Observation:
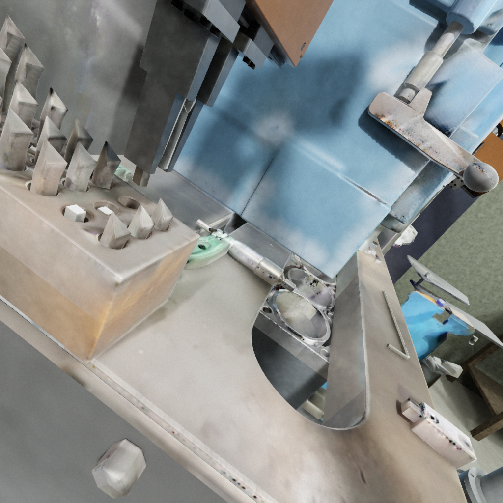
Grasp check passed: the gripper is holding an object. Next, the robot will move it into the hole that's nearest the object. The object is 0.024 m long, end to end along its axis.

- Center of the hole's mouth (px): (130, 202)
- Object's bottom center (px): (140, 183)
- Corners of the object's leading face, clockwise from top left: (132, 180), (141, 181), (148, 186), (139, 186)
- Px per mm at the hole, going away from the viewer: 0.8
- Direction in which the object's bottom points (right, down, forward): [-0.43, 0.80, 0.42]
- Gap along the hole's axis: 12.0 mm
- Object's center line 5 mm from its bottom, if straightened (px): (143, 175)
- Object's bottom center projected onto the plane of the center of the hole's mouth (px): (133, 202)
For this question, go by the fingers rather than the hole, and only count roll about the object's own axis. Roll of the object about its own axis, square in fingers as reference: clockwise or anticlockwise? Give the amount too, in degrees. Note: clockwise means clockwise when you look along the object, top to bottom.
Unclear from this view: probably between 45.0° clockwise and 6.0° clockwise. I'd look again from closer, or from another side.
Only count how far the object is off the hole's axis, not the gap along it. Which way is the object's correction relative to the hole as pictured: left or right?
Left
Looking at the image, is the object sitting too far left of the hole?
No
